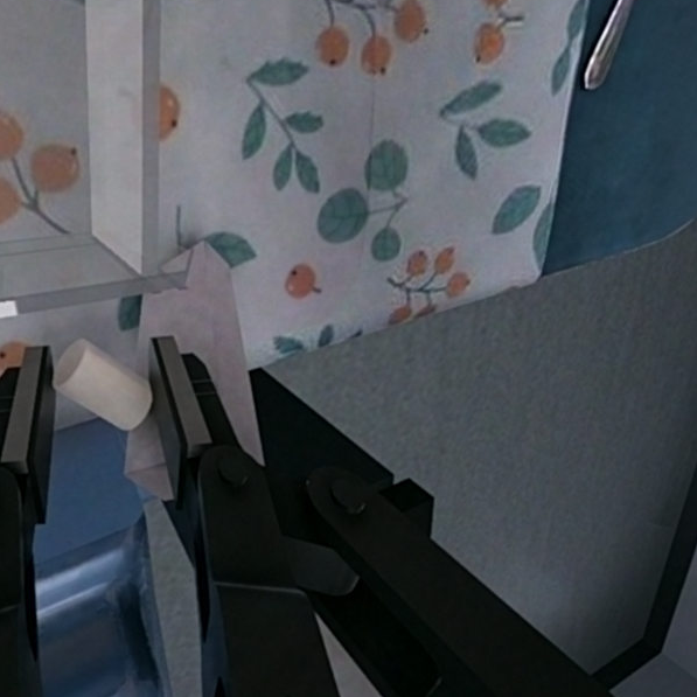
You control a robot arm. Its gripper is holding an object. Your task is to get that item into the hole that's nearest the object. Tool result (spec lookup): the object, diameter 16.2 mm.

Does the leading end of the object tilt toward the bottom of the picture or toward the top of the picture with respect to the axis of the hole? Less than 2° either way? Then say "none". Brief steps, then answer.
Leading end at [135, 404]
20 mm back along its center line: [86, 373]
If it were straight, that would be at [90, 371]
The difference has a component of 4.0 px toward the bottom of the picture
At about 3.52 px/mm, that's 4.0 / 3.52 = 1.1 mm
Its back end leans asin(1.1 / 20) = 3° that way, so its leading end points toward the top of the picture
So: Up

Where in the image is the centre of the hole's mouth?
[164, 403]

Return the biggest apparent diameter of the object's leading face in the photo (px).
55 px

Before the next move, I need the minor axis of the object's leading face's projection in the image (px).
29 px

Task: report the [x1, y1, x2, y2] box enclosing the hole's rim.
[144, 378, 186, 430]

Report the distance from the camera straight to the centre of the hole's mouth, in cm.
13.6 cm

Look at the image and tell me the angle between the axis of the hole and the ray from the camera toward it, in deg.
50°

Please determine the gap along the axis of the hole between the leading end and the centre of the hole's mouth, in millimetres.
9.5 mm

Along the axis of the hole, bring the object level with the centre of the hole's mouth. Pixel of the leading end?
[155, 419]

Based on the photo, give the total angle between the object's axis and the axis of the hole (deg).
5°
